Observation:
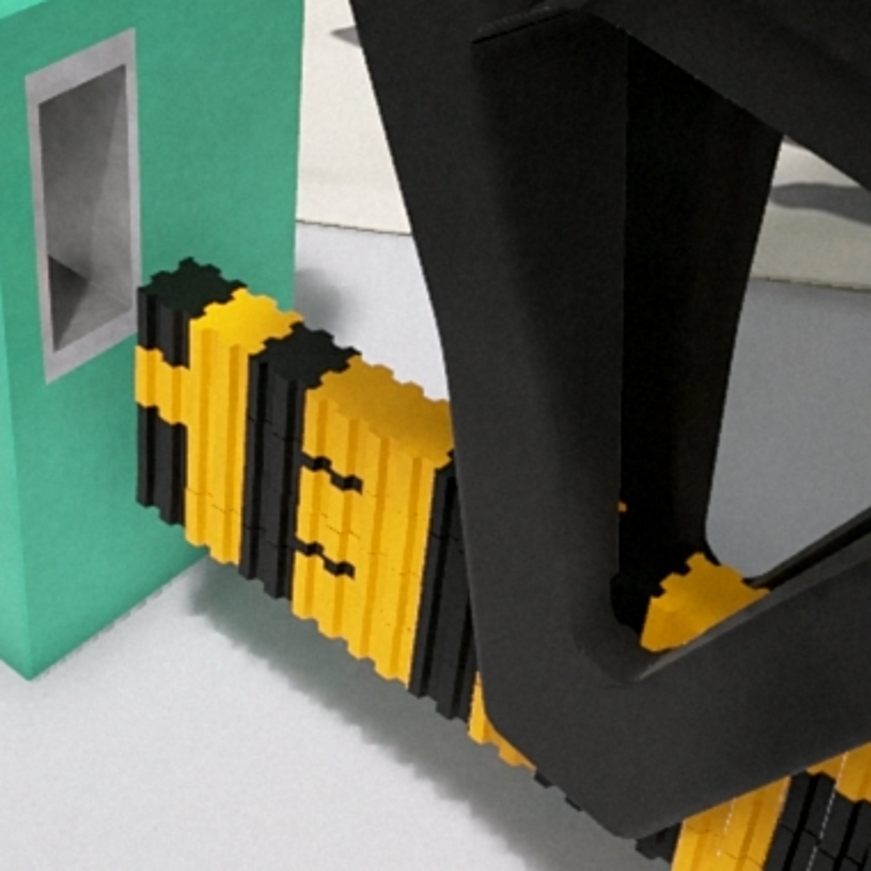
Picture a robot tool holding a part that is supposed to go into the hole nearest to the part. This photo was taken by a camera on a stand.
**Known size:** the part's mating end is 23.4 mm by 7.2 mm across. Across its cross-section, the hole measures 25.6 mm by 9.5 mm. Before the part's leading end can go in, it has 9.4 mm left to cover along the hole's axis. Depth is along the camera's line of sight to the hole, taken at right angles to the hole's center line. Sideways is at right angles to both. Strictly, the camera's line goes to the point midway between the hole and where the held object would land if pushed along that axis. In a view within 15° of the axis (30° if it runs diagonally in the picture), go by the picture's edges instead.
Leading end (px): (159, 380)
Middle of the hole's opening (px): (88, 212)
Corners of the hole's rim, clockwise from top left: (37, 102), (126, 62), (132, 308), (52, 354)
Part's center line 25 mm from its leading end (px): (375, 519)
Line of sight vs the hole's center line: 51 degrees
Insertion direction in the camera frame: [-0.76, -0.43, 0.48]
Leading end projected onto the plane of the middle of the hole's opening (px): (86, 332)
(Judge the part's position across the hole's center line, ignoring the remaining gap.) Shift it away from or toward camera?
Toward
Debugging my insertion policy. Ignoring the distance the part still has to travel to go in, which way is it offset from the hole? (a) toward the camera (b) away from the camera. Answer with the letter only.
b
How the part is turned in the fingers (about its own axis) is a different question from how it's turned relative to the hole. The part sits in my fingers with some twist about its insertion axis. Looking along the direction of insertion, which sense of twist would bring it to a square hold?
Clockwise
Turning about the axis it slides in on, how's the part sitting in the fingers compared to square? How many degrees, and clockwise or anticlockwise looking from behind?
5 degrees anticlockwise
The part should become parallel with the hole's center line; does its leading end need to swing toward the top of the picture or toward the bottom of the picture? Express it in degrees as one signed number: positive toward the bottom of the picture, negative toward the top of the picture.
0
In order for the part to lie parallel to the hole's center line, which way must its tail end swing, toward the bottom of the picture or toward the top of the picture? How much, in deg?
0 degrees
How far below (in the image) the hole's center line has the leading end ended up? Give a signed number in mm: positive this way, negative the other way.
9.0
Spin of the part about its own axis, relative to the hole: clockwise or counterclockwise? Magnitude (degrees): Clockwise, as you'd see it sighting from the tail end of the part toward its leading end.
Clockwise, 2 degrees
